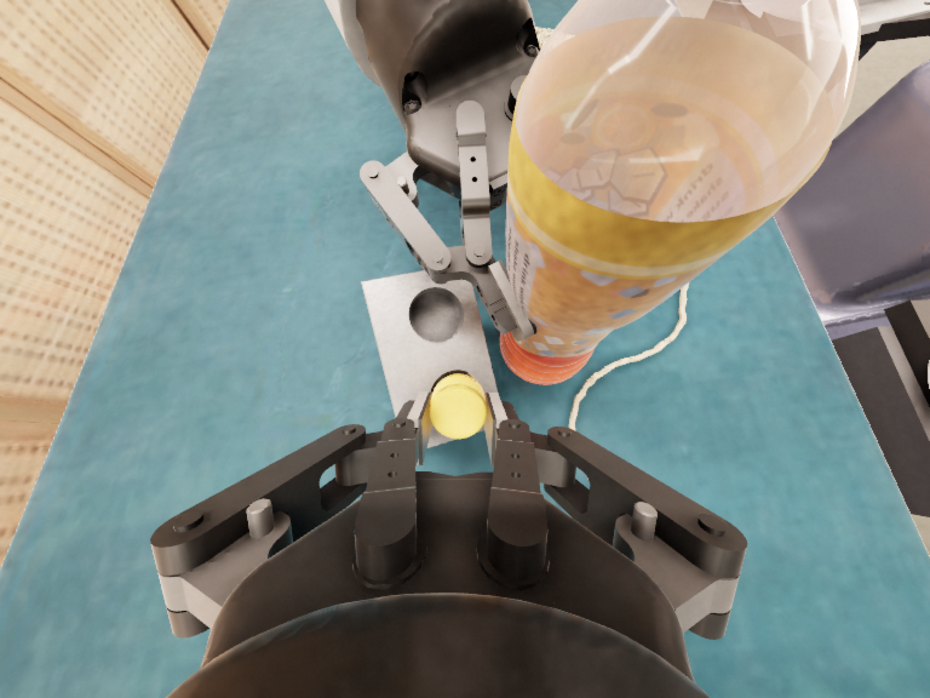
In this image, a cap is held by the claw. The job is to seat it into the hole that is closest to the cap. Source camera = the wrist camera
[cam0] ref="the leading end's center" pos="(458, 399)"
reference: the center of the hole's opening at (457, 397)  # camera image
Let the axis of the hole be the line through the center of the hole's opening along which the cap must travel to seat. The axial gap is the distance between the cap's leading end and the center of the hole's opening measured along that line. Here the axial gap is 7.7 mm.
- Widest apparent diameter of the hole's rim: 55 px
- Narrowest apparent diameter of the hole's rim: 53 px
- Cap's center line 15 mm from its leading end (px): (458, 409)
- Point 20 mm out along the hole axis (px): (464, 402)
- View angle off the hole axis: 14°
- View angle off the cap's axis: 20°
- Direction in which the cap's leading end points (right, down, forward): [-0.01, -0.17, 0.99]
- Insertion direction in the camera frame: [-0.22, 0.02, 0.98]
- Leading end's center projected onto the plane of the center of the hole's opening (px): (456, 397)
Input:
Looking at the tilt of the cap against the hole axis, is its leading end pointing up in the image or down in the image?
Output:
Up
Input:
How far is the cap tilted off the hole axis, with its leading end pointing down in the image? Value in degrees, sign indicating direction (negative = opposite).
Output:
-11
